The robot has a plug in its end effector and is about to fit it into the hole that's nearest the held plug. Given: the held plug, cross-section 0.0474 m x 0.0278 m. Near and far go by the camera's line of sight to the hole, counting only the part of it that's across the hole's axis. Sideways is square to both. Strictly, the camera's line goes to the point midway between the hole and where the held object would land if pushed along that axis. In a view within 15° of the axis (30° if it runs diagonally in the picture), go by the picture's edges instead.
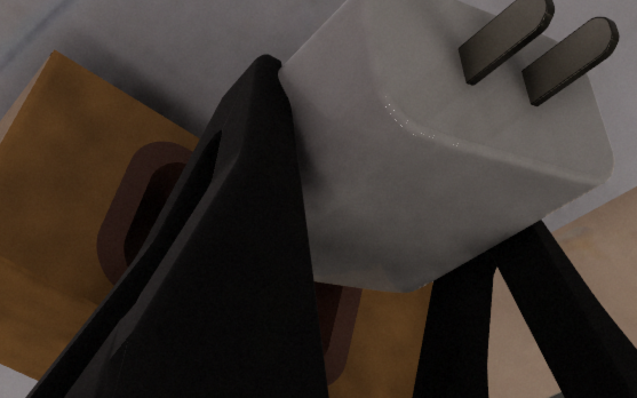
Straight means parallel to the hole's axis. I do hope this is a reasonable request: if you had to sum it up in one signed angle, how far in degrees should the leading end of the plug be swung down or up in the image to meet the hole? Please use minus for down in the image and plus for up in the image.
+4.7°
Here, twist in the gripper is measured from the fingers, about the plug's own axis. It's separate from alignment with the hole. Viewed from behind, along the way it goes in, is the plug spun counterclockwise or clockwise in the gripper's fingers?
counterclockwise
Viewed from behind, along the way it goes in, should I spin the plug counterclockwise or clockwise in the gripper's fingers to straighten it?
clockwise
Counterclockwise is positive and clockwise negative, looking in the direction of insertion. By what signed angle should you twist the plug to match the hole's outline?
-20.3°
